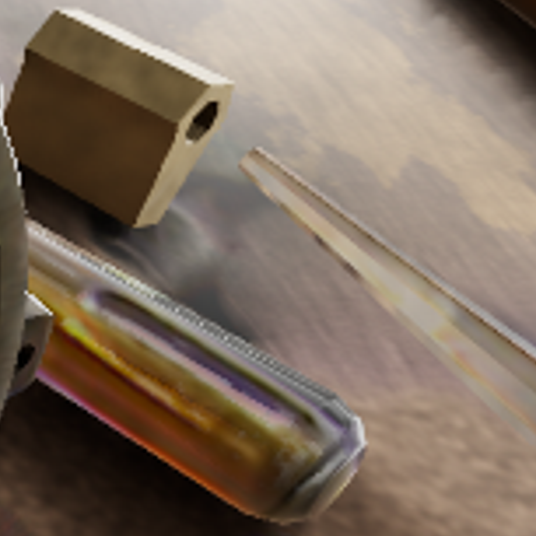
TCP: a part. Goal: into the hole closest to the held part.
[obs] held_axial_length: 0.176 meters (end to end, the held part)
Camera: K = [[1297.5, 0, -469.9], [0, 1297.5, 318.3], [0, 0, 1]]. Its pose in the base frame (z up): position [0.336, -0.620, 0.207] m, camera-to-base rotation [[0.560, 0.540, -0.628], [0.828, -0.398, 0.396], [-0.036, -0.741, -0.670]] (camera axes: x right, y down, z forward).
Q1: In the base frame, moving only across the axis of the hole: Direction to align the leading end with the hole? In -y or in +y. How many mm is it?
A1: 9 mm +y
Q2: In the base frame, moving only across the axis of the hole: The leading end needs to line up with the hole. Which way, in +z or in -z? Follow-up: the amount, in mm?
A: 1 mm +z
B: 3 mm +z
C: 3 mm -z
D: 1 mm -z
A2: C
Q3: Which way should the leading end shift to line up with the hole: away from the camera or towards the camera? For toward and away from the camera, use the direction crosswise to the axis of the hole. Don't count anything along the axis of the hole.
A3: Away
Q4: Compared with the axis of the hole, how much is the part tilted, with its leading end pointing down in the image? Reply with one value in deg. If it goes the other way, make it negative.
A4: -11
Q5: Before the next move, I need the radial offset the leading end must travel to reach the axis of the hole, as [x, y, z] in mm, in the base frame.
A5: [0.0, 8.8, -3.1]
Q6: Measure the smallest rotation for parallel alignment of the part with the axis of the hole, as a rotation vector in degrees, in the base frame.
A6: [0, -5, 13]
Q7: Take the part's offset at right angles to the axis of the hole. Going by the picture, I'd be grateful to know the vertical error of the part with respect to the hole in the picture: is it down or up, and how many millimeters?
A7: Down, 2 mm
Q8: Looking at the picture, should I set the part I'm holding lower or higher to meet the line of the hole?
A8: higher
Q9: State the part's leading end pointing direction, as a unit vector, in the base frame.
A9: [-0.97, 0.22, 0.09]
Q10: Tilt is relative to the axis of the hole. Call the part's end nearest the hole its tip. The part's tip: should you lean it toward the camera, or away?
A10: toward
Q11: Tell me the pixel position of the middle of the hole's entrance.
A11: [202, 122]
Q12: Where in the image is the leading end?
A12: [250, 158]
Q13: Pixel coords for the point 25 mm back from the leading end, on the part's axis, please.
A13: [336, 230]
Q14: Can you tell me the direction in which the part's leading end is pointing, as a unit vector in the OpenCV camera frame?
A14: [-0.36, -0.68, 0.64]
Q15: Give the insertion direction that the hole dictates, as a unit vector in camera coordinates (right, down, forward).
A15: [-0.56, -0.54, 0.63]
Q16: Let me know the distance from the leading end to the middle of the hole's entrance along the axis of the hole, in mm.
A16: 17
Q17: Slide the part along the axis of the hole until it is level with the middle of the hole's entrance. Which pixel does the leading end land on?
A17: [182, 124]
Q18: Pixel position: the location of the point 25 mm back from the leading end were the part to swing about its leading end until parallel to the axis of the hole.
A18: [359, 214]
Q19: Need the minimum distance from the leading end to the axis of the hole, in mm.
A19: 9
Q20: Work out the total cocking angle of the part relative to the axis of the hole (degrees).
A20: 14
